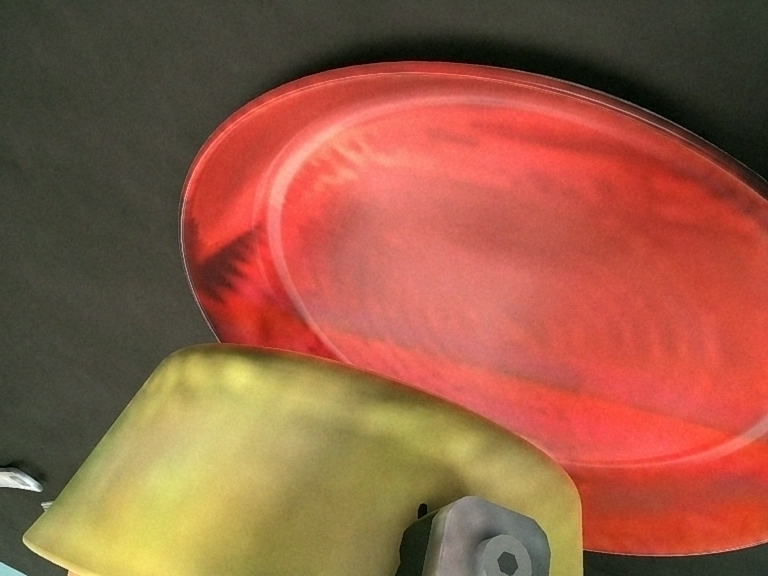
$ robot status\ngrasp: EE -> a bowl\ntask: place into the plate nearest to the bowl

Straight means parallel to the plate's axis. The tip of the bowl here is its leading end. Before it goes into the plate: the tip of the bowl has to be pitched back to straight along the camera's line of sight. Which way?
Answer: Away from the lens
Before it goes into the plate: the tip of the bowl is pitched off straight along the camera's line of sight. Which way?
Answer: Toward the lens
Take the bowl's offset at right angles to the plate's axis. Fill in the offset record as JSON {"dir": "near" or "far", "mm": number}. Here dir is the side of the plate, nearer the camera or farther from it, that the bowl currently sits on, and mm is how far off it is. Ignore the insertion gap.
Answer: {"dir": "near", "mm": 17}
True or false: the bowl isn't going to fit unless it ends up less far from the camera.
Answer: False
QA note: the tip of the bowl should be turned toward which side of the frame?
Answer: Right
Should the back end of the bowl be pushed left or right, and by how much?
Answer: Left, 6°
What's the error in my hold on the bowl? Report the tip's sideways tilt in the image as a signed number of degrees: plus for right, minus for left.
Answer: -6°
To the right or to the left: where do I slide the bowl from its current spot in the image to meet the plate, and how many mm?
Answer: To the right, 21 mm
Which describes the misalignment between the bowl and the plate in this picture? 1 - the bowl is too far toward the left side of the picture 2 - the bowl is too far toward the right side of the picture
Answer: 1
